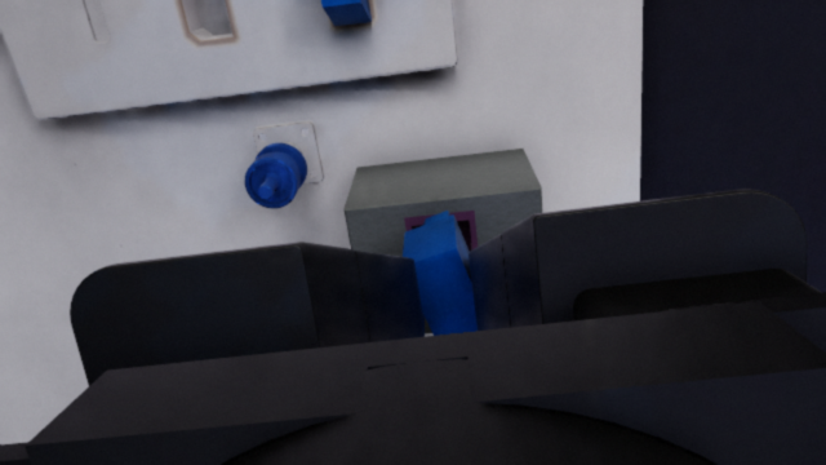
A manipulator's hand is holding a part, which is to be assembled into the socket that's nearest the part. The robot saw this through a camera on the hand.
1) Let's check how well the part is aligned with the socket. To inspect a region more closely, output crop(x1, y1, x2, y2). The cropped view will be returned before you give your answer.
crop(340, 130, 560, 350)
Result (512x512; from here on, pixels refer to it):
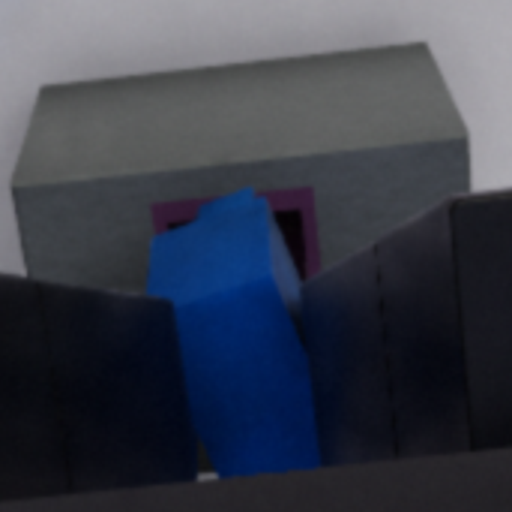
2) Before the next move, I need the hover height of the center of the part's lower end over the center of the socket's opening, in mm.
2.9 mm
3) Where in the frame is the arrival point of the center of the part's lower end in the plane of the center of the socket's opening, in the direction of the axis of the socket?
(244, 255)
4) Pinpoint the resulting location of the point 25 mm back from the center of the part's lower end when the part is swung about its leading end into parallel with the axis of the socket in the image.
(251, 383)
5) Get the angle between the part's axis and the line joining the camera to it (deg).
26°
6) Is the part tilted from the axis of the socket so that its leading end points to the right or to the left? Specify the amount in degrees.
0°
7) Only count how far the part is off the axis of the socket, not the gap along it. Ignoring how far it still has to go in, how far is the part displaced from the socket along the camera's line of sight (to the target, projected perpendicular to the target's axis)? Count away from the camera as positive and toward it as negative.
-6.9 mm
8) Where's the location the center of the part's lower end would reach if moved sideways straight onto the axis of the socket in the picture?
(246, 325)
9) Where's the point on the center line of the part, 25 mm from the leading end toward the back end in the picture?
(250, 387)
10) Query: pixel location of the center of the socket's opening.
(245, 313)
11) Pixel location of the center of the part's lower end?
(245, 267)
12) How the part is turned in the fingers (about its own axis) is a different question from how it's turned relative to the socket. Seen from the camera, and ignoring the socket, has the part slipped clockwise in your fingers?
No
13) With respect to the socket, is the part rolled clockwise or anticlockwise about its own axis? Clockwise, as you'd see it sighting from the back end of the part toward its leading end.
anticlockwise
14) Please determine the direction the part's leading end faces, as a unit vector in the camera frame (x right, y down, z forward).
[0.03, -0.41, 0.91]
